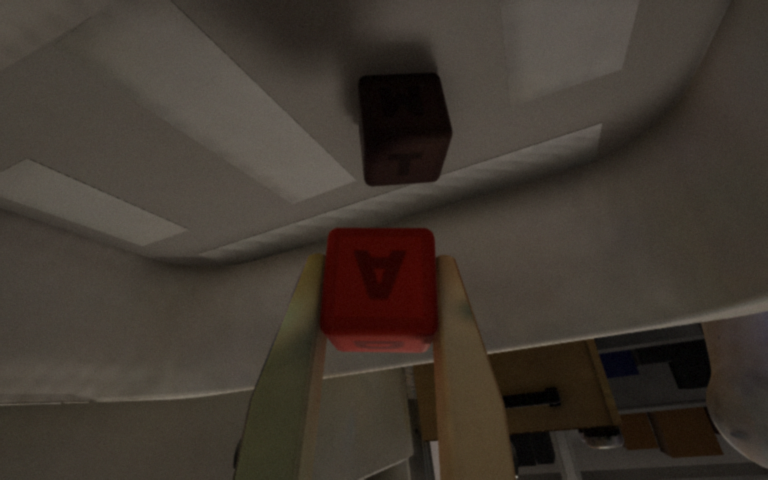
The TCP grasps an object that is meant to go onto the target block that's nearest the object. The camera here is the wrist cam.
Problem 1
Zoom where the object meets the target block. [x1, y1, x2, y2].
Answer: [150, 60, 540, 450]
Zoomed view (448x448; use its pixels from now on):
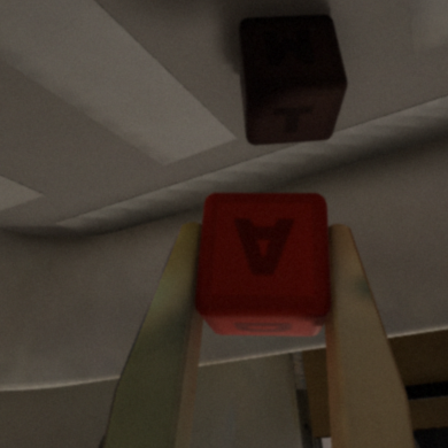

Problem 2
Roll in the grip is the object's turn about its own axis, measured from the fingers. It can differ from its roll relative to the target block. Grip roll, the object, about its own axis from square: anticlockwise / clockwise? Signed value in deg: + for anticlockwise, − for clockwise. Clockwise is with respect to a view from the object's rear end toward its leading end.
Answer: 1

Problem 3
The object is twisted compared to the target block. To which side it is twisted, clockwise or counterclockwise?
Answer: Counterclockwise

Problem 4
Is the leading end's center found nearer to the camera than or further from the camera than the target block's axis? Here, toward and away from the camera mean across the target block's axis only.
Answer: nearer

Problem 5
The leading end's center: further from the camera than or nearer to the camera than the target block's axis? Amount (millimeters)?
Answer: nearer, 5.3 mm

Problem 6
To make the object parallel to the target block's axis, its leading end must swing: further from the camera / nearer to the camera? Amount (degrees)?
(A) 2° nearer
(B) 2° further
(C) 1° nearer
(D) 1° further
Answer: A

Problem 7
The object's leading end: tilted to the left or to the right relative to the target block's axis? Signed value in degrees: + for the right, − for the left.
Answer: 7

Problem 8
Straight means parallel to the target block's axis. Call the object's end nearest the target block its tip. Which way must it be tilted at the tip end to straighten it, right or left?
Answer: left

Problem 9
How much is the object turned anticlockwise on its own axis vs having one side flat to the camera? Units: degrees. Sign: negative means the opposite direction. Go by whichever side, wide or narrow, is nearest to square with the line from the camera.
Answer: 2

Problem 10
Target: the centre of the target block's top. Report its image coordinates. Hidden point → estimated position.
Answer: (294, 120)

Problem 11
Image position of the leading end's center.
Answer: (266, 214)

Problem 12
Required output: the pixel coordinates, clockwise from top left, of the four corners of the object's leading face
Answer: (205, 189), (325, 189), (315, 234), (220, 234)

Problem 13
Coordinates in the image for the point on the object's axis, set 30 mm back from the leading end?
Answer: (264, 311)

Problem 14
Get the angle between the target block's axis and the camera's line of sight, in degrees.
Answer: 55°

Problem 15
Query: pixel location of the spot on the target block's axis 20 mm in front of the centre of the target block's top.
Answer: (302, 168)

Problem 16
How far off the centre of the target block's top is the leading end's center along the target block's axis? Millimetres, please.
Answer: 37.2 mm

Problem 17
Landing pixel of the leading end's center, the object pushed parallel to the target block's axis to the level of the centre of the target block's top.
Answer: (255, 116)
